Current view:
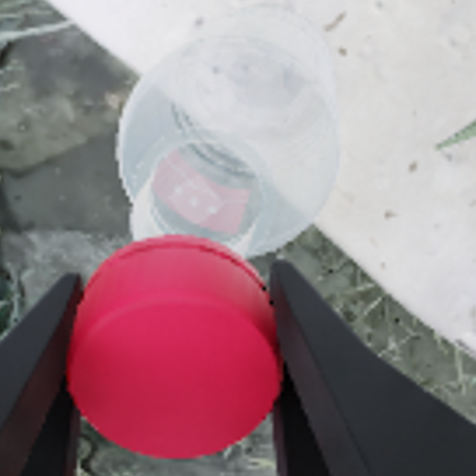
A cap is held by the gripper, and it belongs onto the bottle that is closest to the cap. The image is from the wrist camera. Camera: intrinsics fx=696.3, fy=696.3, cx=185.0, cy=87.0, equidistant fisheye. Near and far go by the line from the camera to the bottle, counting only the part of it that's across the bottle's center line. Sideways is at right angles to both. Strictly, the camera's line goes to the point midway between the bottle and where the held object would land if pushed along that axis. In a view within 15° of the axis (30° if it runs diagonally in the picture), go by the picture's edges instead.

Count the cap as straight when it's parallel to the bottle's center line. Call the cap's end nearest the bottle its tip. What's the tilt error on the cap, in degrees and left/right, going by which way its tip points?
10° left
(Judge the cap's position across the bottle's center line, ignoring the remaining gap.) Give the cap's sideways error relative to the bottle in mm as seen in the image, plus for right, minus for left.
+5 mm
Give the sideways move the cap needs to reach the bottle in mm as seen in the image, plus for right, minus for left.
-5 mm
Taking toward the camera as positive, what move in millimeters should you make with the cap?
3 mm
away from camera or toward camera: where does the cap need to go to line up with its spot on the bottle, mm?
toward camera, 3 mm
